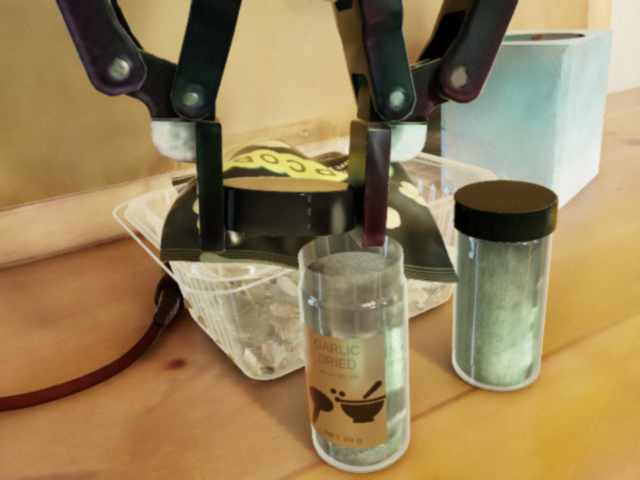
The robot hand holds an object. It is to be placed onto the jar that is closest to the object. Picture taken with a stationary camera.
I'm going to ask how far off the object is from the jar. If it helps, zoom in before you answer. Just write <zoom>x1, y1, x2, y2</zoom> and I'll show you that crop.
<zoom>60, 140, 400, 480</zoom>
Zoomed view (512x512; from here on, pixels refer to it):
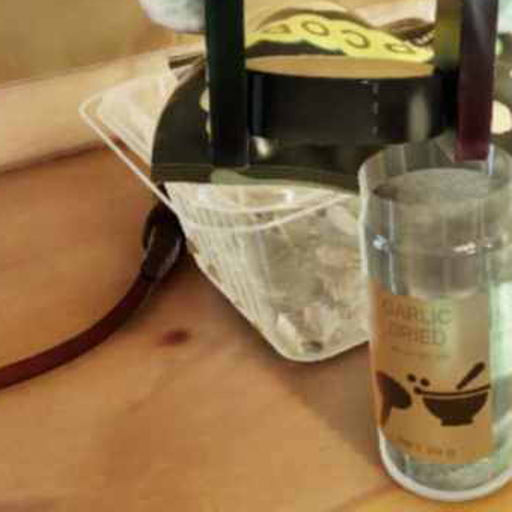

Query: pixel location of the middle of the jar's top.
[438, 198]

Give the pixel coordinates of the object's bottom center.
[340, 126]

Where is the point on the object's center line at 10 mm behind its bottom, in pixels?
[341, 79]

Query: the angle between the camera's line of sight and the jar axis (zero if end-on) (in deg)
63°

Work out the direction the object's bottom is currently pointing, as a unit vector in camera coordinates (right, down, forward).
[-0.04, 0.98, 0.20]

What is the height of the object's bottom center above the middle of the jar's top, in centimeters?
3.12 cm

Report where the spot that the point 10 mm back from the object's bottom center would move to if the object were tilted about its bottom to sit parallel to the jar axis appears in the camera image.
[335, 82]

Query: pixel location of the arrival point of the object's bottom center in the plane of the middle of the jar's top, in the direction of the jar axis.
[353, 252]

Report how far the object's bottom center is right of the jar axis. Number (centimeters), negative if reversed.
-2.14

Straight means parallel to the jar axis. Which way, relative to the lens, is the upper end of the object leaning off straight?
Away from the lens

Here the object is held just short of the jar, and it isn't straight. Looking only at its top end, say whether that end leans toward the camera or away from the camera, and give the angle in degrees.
Away from the camera, 12°

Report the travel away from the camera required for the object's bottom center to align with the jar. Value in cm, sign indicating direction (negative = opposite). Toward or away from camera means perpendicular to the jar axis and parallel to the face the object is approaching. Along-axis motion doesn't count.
2.33

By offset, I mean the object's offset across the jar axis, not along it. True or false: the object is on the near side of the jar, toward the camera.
True

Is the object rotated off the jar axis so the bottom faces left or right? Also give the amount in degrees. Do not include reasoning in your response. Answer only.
left, 7°

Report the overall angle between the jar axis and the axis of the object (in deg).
14°

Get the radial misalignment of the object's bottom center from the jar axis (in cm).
3.16 cm
